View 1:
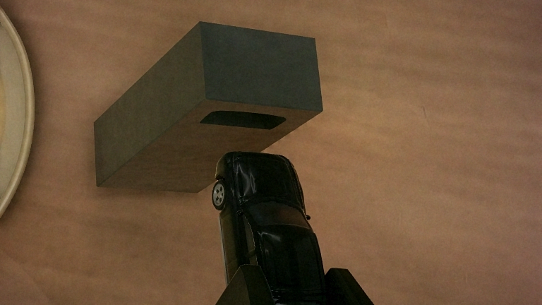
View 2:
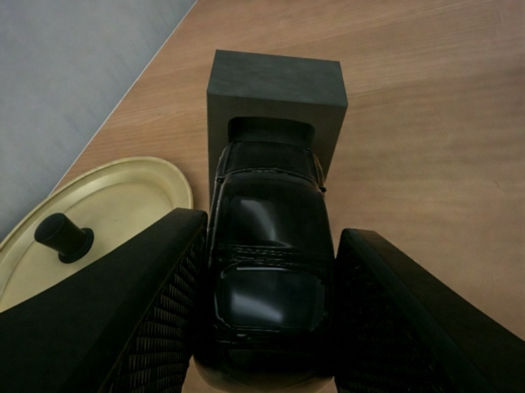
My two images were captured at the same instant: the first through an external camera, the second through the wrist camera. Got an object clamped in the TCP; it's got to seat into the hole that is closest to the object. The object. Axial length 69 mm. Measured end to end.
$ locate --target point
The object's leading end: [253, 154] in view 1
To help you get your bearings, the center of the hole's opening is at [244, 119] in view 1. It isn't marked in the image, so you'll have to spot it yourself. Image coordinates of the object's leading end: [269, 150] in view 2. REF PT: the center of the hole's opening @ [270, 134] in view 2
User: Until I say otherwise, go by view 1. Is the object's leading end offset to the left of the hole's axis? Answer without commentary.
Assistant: no
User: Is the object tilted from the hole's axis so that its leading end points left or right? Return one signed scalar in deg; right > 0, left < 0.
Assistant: -3
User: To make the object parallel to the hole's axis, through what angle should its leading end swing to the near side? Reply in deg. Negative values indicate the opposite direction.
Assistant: 5
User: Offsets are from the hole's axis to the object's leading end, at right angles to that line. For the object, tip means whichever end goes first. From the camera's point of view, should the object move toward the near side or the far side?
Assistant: Toward the far side.
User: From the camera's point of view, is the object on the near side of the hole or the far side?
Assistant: The near side.
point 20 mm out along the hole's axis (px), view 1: [249, 177]
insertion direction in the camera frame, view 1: [-0.09, -0.95, 0.31]
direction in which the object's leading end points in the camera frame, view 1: [-0.13, -0.91, 0.38]
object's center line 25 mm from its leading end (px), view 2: [268, 208]
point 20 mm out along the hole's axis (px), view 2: [269, 177]
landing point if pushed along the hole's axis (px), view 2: [270, 121]
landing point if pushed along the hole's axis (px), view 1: [250, 114]
